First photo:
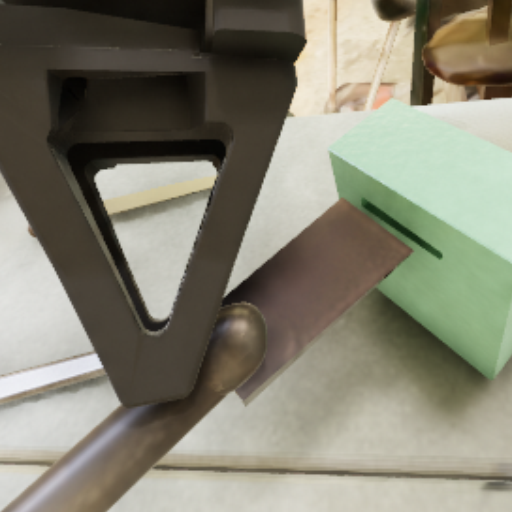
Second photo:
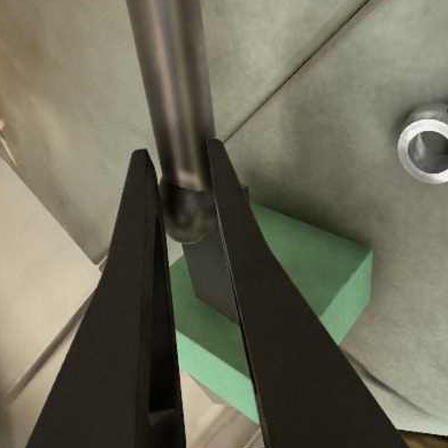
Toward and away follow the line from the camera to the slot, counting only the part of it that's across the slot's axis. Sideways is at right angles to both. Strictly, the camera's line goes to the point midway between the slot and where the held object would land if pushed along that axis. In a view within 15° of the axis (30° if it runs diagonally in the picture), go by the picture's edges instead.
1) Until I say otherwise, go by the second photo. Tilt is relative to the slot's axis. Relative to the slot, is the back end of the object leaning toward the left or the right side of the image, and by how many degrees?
Toward the right side, 3 degrees

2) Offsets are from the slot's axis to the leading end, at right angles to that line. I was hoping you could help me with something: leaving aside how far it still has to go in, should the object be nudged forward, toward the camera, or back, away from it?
back

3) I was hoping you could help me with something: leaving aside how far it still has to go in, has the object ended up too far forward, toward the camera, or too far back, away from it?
forward

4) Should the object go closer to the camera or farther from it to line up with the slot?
Farther
